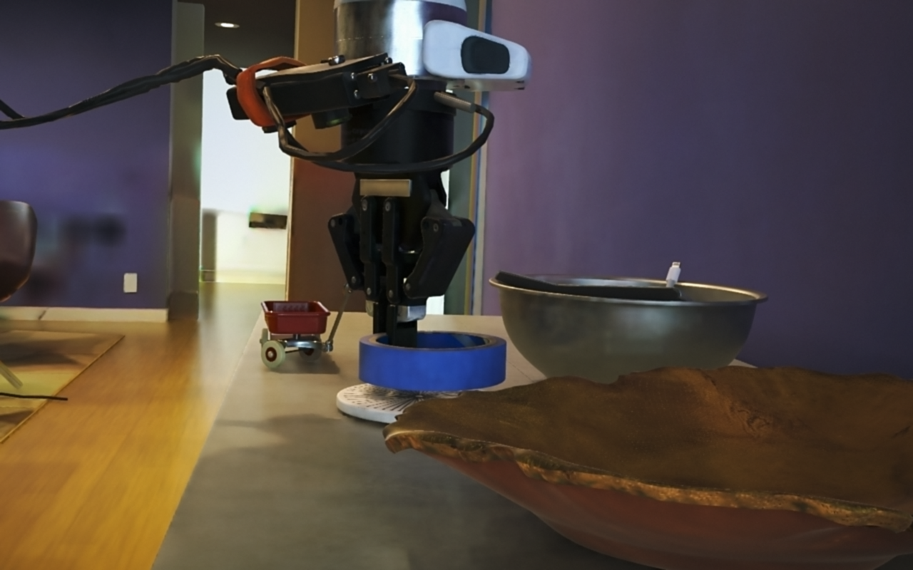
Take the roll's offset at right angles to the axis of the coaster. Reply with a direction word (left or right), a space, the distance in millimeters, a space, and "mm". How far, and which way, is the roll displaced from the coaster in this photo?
right 8 mm

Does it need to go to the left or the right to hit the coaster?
left

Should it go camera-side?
Yes.

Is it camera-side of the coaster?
No.

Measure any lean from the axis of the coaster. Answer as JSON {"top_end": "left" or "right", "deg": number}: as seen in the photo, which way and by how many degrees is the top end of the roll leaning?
{"top_end": "left", "deg": 2}

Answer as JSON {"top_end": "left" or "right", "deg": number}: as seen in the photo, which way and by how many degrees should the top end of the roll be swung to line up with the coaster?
{"top_end": "right", "deg": 2}

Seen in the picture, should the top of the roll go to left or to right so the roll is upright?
right
